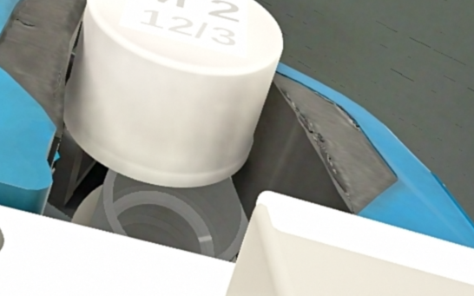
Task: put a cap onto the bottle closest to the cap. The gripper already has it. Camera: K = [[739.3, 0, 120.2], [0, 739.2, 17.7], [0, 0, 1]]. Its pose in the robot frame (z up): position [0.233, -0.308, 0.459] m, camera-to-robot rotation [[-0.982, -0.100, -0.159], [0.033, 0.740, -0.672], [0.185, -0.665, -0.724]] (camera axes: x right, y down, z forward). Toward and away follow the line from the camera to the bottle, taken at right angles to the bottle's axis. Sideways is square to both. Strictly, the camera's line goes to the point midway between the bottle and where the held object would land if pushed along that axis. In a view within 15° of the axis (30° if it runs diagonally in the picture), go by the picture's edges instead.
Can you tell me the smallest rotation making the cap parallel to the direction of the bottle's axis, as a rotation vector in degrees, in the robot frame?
[-17, 2, 0]
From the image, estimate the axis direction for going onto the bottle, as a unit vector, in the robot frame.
[0.00, 0.00, -1.00]
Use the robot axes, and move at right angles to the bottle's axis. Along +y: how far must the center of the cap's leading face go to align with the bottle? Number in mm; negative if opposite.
7.5
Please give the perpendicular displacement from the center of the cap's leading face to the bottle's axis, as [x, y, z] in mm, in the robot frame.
[-9.1, 7.5, 0.0]
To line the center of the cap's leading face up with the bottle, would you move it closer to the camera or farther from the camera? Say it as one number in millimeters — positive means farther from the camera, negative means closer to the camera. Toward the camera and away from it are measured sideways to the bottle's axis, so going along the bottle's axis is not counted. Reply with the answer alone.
-3.0
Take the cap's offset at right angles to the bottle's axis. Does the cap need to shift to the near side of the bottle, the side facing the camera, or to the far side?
near
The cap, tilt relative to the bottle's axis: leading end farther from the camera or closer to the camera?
Closer
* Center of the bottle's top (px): [177, 200]
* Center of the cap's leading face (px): [156, 119]
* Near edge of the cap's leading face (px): [125, 175]
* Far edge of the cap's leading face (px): [182, 74]
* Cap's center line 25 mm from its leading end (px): [184, 20]
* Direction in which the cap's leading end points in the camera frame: [-0.20, 0.85, 0.49]
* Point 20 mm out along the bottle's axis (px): [200, 154]
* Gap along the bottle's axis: 20.9 mm
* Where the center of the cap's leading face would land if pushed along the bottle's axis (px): [137, 169]
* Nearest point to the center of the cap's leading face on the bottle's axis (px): [201, 152]
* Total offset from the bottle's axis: 11.8 mm
